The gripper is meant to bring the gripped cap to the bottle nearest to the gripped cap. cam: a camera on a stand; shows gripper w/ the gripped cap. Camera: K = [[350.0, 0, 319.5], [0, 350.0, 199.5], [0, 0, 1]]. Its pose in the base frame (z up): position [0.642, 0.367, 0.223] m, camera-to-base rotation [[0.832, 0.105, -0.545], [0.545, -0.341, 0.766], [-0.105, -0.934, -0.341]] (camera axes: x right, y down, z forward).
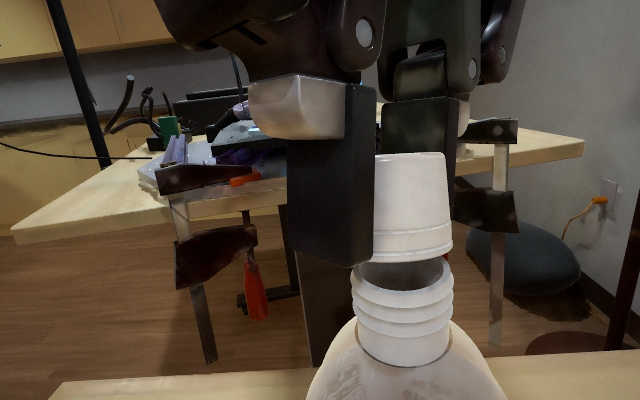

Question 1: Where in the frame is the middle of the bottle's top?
[400, 266]

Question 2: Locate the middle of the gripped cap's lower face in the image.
[386, 245]

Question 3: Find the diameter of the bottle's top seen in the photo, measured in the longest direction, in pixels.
98 px

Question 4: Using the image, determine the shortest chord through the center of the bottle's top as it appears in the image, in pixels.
51 px

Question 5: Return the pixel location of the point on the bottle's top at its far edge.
[398, 243]

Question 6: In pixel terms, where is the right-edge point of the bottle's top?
[450, 266]

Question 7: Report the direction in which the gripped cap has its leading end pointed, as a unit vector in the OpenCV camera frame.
[0.05, 0.99, 0.11]

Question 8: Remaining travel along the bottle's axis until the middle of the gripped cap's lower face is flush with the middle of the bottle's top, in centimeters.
0.61 cm

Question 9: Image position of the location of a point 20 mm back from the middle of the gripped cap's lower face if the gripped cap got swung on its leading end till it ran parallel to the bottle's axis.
[383, 171]

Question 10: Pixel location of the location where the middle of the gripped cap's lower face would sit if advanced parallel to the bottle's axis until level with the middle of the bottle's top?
[387, 265]

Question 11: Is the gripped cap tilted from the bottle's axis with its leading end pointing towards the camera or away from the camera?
Towards

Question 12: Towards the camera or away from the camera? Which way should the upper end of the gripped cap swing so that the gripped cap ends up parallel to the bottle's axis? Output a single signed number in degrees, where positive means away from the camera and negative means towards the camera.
-14

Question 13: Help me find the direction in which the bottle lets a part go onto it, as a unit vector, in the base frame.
[0.00, 0.00, -1.00]

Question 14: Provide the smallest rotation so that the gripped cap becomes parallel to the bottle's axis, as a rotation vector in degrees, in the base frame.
[13, 5, 0]

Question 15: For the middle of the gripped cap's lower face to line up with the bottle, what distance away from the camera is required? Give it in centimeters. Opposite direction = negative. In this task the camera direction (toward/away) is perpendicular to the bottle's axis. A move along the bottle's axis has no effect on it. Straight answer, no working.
-0.05

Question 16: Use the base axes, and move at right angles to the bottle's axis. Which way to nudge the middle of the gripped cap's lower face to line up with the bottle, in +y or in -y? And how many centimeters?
+y, 0.09 cm

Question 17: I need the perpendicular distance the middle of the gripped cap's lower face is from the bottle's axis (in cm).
0.33 cm
